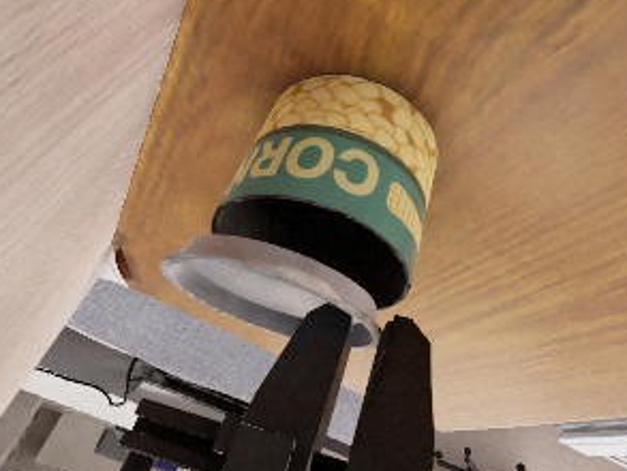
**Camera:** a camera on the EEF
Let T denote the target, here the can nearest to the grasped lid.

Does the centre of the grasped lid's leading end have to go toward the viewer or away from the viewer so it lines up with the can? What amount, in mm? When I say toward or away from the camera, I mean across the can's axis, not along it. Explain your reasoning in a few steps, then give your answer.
Leading end at (281, 283), can at (308, 262)
Gap along the axis ≈ 10.0 mm
Pushed straight in, it lands at (292, 255)
Its miss has a component of 1.0 px toward the viewer
Scale that way ≈ 1.53 px/mm
Offset = 1.0 / 1.53 = 0.7 mm
Answer: Away, 0.7 mm

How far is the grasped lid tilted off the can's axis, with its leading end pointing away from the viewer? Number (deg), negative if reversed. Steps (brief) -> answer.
If it were straight, the grasped lid would be seen about 65° from end-on
It's seen about 74° from end-on
Its rear end leans 74 - 65 = 9° away from the viewer, so its leading end points toward the viewer
Answer: -9

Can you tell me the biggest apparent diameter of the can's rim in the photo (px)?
201 px

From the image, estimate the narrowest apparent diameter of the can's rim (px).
97 px

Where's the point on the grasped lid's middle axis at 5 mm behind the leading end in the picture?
(275, 298)

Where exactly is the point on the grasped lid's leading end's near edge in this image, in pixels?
(291, 250)

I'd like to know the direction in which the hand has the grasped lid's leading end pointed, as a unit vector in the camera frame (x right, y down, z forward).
[0.28, -0.84, 0.46]

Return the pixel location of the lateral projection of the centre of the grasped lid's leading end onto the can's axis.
(298, 290)
